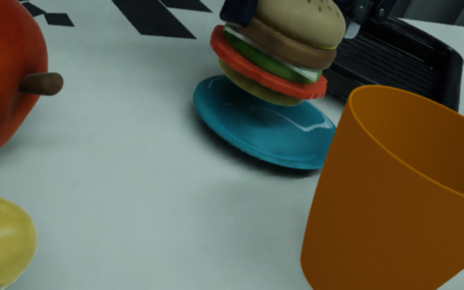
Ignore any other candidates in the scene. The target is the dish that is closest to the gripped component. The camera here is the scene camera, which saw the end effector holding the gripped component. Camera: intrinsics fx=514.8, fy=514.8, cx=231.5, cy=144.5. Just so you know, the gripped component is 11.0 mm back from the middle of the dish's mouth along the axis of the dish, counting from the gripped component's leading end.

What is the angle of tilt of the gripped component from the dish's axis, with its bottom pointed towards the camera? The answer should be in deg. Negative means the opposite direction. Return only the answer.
5
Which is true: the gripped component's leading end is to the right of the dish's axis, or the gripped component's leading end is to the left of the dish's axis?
left
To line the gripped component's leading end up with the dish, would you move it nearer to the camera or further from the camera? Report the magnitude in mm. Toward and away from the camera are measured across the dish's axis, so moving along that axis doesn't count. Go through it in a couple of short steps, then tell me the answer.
Bottom at (258, 81), dish at (270, 116)
Gap along the axis ≈ 11.0 mm
Pushed straight in, it lands at (252, 95)
Its miss has a component of 11.8 px further from the camera
Scale that way ≈ 0.68 px/mm
Offset = 11.8 / 0.68 = 17.4 mm
Answer: 17.4 mm nearer
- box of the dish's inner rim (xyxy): [201, 78, 337, 162]
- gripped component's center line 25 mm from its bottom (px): (276, 46)
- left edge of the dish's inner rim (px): (202, 87)
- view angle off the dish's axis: 64 degrees
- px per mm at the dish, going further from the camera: 0.7
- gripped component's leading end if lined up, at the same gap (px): (277, 101)
